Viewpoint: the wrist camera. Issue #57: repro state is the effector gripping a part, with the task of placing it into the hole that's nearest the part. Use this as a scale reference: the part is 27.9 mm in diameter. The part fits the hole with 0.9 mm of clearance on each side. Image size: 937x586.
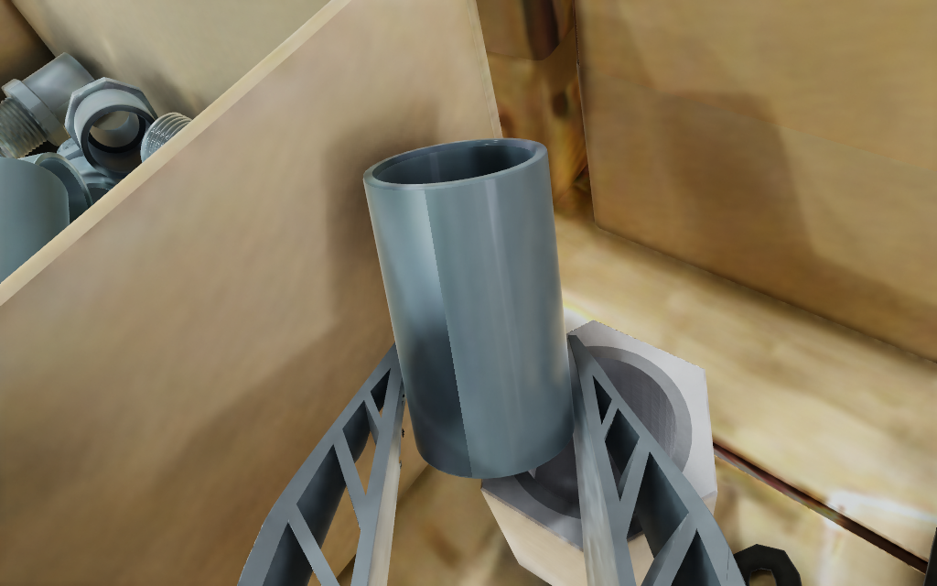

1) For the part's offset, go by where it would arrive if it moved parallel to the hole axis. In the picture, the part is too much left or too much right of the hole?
Too much left
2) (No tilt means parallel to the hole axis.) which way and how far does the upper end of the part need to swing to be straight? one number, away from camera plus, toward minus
-31°
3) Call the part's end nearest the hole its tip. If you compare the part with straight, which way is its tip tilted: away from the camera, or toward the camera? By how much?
Toward the camera, 31 degrees
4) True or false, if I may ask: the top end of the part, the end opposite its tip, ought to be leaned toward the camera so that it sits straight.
True
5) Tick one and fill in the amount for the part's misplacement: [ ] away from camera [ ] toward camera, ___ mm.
Toward camera, 1 mm
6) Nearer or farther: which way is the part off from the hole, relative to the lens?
Nearer
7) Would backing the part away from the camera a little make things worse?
No
